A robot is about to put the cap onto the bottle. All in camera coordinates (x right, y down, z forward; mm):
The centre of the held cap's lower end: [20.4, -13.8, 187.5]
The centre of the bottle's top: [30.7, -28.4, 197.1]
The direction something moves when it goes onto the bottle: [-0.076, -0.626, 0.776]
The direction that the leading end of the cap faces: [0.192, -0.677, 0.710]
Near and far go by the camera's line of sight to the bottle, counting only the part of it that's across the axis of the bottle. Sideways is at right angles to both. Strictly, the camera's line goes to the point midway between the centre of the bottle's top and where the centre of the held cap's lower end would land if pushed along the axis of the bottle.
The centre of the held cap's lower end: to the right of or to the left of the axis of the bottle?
Left

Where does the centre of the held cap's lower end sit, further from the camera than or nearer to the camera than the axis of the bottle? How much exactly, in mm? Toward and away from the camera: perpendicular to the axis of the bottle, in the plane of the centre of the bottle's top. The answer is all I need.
Further, 1.0 mm

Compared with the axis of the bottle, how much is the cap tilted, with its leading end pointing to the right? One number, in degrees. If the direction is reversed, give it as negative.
+16
